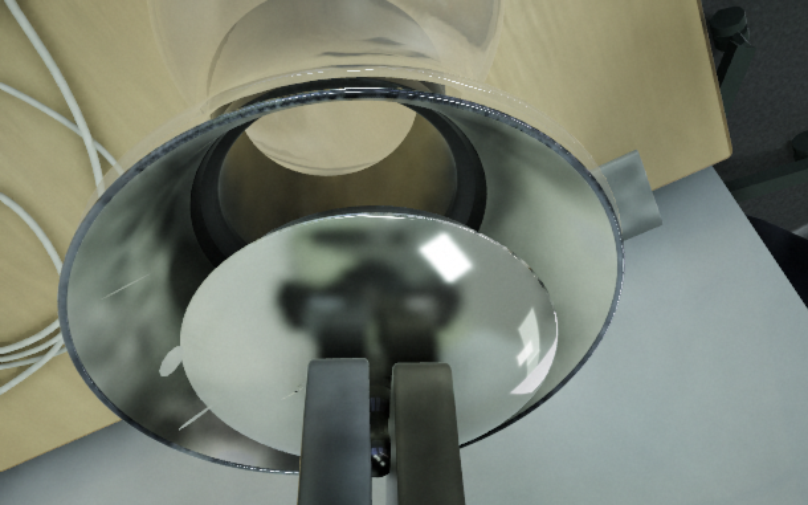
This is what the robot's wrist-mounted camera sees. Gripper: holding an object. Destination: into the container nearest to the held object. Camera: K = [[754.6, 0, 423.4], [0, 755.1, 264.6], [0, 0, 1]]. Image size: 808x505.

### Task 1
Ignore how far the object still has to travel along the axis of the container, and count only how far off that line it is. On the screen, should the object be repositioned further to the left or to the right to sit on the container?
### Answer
It should be repositioned further to the left.
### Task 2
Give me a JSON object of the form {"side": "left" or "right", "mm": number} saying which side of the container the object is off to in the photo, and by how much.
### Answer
{"side": "right", "mm": 2}
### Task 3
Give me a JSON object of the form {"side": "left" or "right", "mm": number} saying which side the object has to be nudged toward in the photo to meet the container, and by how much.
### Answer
{"side": "left", "mm": 2}
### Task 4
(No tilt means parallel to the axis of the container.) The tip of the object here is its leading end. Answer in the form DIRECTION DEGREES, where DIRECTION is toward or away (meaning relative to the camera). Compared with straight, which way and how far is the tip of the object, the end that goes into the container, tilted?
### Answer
away 2
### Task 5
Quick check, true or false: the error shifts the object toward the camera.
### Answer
True
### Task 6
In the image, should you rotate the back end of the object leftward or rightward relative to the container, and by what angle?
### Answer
Rightward, 4°
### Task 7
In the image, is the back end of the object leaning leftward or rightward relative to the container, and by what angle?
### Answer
Leftward, 4°
